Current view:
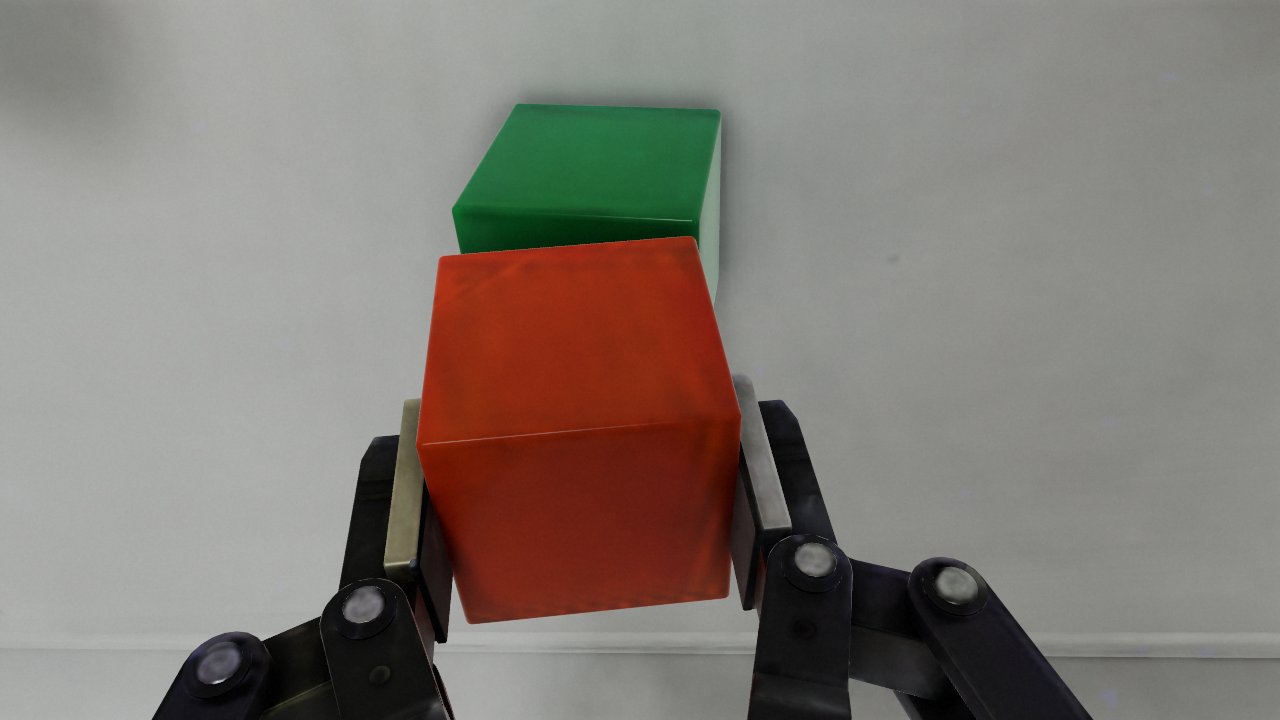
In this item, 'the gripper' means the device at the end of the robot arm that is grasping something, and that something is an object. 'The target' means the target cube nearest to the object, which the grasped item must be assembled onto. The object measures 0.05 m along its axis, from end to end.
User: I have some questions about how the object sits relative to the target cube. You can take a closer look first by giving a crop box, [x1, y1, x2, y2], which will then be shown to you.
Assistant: [310, 120, 790, 600]
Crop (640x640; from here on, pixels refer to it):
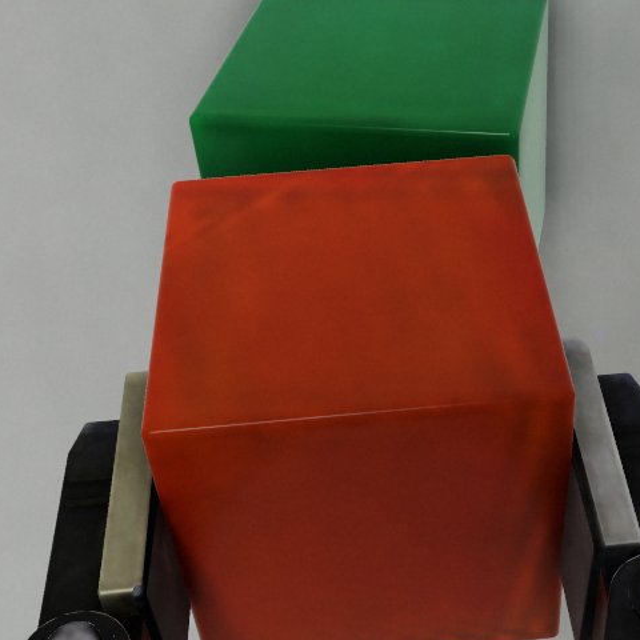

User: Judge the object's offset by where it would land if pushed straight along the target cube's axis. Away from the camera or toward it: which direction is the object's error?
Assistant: Away from the camera.

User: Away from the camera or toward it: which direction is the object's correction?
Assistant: Toward the camera.

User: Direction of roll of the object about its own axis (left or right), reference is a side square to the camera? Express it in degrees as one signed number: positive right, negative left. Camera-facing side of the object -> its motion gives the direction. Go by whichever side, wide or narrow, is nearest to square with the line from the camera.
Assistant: -1

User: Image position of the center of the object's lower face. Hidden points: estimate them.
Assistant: (356, 294)

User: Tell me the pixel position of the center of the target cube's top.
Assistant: (361, 256)

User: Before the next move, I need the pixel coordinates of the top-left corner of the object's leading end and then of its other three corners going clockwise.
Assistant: (169, 177), (513, 150), (510, 390), (221, 417)

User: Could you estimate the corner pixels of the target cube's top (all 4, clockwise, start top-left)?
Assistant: (183, 116), (519, 132), (519, 380), (234, 357)

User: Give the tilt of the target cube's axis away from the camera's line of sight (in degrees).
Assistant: 40 degrees

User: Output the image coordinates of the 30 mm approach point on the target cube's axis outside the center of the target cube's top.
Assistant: (317, 385)

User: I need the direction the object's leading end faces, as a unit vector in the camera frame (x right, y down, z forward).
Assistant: [-0.10, -0.66, 0.75]

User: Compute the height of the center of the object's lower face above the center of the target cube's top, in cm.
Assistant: 0.74 cm

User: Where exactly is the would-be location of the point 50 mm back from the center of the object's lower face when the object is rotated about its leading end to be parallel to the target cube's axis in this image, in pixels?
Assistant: (271, 545)

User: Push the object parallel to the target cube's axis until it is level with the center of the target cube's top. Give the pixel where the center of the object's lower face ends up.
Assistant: (365, 265)
